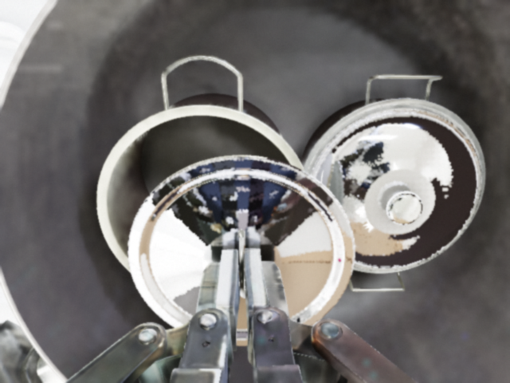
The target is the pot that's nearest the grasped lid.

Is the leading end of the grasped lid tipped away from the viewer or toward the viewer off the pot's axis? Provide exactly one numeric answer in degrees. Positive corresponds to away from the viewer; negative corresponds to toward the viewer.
-4
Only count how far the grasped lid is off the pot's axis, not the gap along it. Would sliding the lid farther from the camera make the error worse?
Yes
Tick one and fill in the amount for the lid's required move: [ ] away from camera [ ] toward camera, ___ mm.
Toward camera, 15.6 mm
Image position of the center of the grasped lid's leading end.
(242, 259)
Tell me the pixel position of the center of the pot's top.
(205, 213)
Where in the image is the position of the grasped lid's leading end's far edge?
(231, 341)
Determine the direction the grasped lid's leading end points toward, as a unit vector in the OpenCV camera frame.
[-0.02, -0.44, 0.90]
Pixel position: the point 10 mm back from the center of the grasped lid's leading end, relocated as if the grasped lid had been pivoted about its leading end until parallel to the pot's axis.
(242, 271)
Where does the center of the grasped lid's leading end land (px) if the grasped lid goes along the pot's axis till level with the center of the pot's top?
(242, 246)
